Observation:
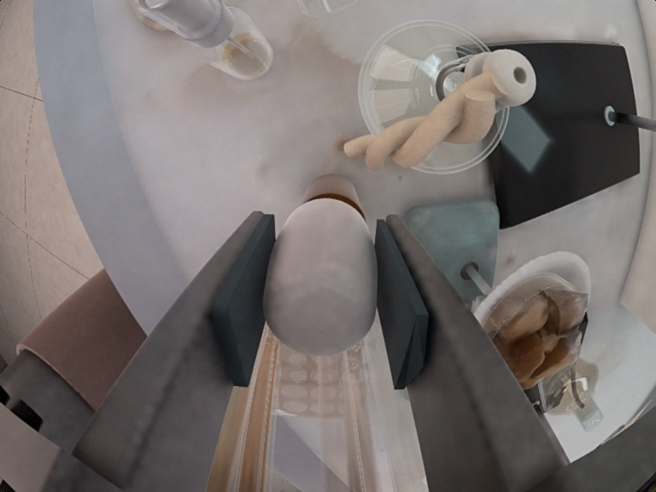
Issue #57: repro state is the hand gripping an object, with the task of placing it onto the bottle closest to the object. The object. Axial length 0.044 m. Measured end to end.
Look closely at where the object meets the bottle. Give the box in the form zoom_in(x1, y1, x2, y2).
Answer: zoom_in(180, 150, 420, 390)
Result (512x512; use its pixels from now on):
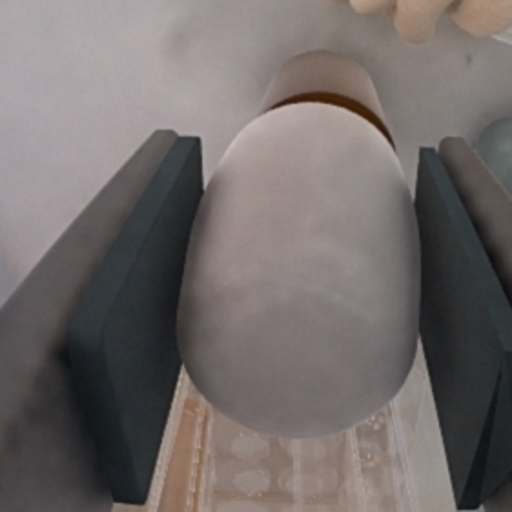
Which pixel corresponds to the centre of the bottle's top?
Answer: [320, 173]
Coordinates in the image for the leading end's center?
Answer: [310, 193]
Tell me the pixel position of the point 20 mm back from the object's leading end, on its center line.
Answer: [304, 252]
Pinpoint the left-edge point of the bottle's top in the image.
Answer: [244, 173]
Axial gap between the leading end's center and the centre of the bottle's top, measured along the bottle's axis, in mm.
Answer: 23.6 mm
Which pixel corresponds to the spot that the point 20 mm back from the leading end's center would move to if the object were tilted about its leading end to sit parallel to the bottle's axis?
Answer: [309, 253]
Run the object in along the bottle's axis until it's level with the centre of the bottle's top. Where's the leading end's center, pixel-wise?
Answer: [311, 146]
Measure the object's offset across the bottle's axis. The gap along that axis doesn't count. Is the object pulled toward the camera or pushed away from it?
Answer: pulled
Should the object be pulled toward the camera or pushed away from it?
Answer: pushed
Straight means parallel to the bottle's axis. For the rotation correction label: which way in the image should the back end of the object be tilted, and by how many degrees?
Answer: Right, 2°
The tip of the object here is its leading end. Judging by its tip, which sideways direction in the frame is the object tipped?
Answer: Right
